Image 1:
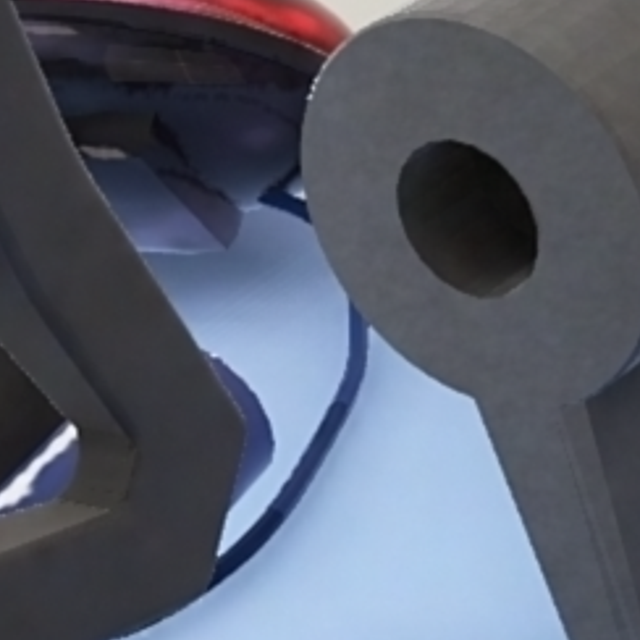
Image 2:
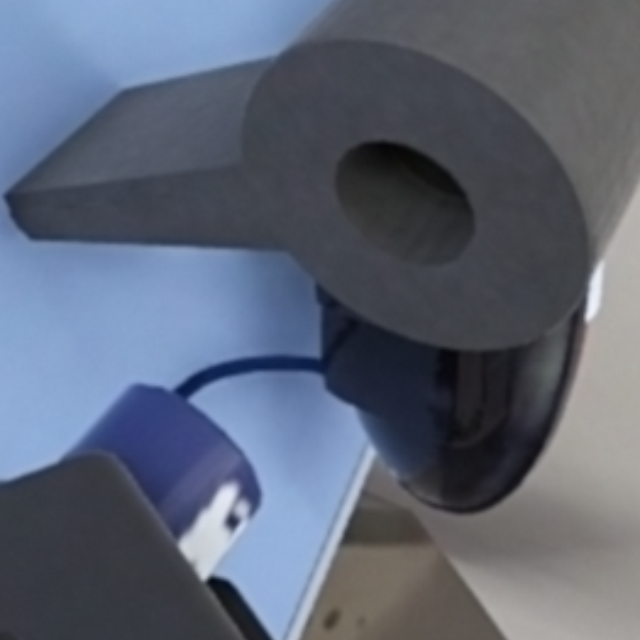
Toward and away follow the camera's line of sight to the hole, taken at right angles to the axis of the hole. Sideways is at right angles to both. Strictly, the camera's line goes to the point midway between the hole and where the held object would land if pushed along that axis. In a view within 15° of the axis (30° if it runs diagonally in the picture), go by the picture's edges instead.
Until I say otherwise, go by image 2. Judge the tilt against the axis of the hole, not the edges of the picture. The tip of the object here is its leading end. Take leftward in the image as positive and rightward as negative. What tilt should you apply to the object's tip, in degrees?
2°
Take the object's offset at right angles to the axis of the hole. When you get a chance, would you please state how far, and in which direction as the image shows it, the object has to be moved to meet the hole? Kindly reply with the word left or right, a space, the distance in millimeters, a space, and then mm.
right 2 mm
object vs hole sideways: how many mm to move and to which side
2 mm, right
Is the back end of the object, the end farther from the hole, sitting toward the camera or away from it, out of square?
Away from it
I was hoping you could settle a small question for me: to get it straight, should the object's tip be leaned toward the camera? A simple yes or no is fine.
No
